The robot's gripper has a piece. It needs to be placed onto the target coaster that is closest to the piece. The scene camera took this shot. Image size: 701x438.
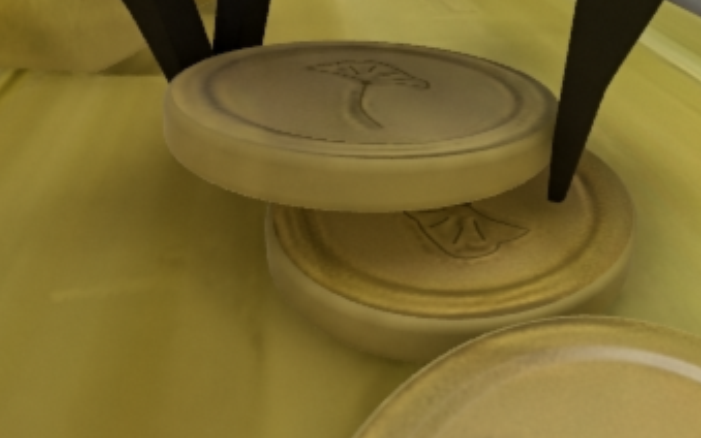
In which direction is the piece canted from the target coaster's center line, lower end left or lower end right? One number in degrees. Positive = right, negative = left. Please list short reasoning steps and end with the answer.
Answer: Lower end at [378, 124]
10 mm back along its center line: [381, 80]
If it were straight, that would be at [378, 82]
The difference has a component of 2.3 px right
At about 4.83 px/mm, that's 2.3 / 4.83 = 0.5 mm
Its top leans asin(0.5 / 10) = 3° that way, so its lower end points left
Answer: -3

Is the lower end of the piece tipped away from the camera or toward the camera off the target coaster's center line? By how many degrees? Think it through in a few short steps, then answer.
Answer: If it were straight, the piece would be seen about 63° from end-on
It's seen about 69° from end-on
Its top leans 69 - 63 = 6° away from the camera, so its lower end points toward the camera
Answer: toward, 6 deg

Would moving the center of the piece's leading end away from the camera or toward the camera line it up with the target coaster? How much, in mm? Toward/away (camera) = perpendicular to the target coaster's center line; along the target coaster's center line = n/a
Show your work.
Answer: Lower end at [378, 124], target coaster at [461, 190]
Gap along the axis ≈ 12.8 mm
Pushed straight on, it lands at [377, 175]
Its miss has a component of 15.9 px away from the camera
Scale that way ≈ 2.43 px/mm
Offset = 15.9 / 2.43 = 6.5 mm
Answer: toward, 6.5 mm
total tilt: 6 deg
